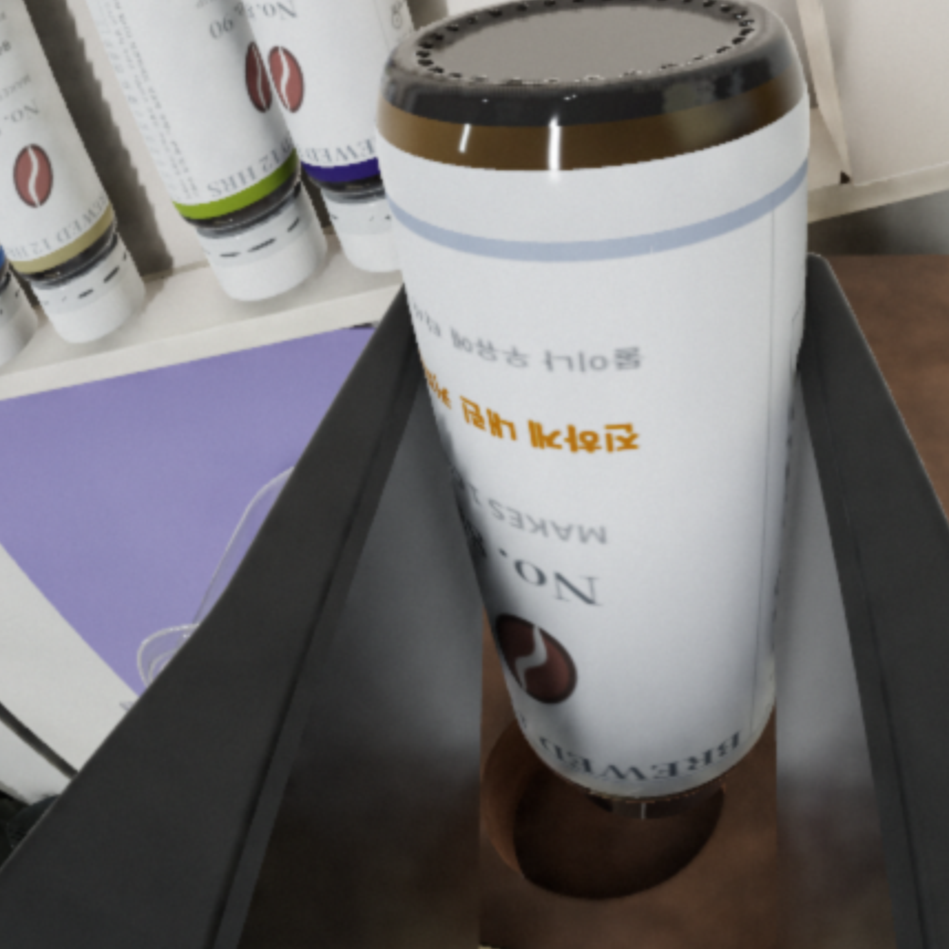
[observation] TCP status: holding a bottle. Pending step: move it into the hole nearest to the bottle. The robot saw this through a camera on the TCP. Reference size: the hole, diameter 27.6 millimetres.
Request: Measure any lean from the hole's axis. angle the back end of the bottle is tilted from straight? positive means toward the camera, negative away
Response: -5°
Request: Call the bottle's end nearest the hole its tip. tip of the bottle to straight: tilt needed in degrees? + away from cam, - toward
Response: +5°
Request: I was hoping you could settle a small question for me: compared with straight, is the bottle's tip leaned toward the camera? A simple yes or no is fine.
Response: Yes
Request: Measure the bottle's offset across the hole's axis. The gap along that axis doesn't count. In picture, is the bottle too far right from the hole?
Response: Yes
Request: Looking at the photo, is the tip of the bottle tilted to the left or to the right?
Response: To the left.
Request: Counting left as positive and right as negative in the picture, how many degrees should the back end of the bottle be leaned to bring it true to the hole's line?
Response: 6°
